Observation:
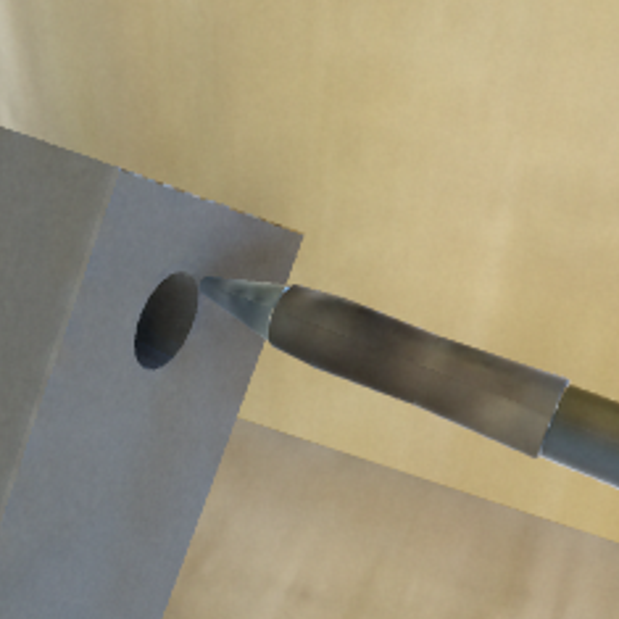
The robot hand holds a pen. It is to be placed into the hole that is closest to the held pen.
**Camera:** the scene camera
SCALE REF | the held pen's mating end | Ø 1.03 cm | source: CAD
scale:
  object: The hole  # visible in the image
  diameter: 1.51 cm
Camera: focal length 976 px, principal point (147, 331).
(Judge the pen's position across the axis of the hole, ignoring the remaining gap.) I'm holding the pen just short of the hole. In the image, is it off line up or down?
up
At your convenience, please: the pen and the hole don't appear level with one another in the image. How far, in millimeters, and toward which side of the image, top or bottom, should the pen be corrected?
Toward the bottom, 6.9 mm
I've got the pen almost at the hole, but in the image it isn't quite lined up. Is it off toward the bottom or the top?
top
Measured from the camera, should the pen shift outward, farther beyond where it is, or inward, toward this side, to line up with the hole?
Inward
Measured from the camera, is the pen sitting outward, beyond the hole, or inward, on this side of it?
Outward
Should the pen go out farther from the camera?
No
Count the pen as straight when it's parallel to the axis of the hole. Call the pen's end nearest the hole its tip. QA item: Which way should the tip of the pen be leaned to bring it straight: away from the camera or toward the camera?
The tip should be leaned 5° away from the camera.
